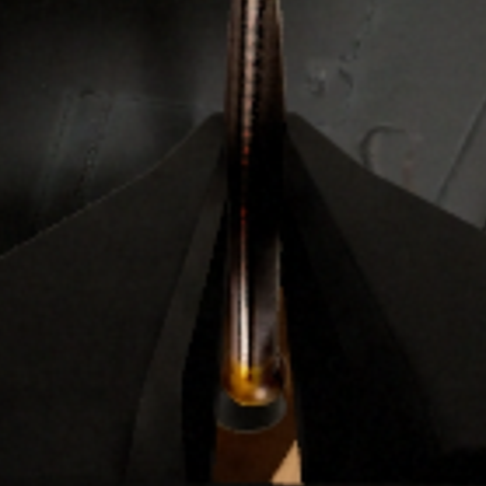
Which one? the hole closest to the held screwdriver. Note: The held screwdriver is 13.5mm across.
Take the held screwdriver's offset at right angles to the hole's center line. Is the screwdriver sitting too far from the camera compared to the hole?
Yes
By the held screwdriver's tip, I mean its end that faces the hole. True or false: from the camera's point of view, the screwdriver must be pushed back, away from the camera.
False
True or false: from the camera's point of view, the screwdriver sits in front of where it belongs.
False
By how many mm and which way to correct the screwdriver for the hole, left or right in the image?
1.6 mm left
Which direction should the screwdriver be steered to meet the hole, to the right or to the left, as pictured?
It should be steered to the left.
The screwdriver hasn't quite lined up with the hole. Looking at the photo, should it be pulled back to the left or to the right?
It should be pulled back to the left.
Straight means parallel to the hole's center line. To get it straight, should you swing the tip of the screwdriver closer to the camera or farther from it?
closer
